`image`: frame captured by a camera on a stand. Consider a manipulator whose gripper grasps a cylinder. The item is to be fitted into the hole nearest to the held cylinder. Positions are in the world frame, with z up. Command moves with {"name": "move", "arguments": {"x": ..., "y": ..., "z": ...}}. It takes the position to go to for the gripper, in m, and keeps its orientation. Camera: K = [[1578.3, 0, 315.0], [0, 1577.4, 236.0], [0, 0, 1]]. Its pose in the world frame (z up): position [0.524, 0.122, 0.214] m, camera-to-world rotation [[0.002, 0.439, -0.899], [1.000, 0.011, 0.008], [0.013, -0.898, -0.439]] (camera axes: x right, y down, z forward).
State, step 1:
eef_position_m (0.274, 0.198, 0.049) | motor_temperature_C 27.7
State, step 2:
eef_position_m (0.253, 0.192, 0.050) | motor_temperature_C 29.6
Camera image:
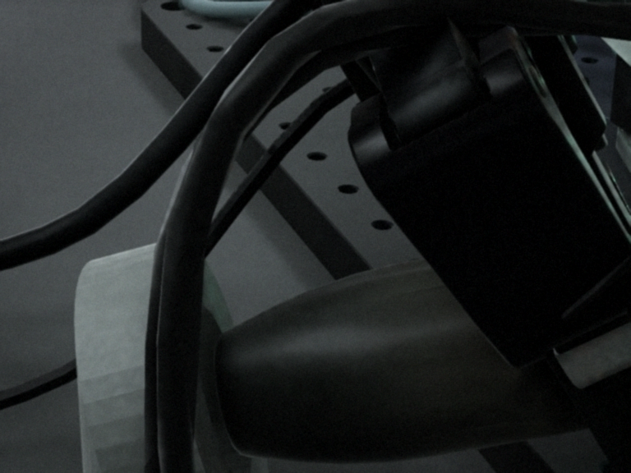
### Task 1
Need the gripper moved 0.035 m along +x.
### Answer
{"name": "move", "arguments": {"x": 0.288, "y": 0.192, "z": 0.050}}
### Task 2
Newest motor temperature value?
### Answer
29.6 C
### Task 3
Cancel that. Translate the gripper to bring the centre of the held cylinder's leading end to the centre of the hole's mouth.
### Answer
{"name": "move", "arguments": {"x": 0.251, "y": 0.191, "z": 0.049}}
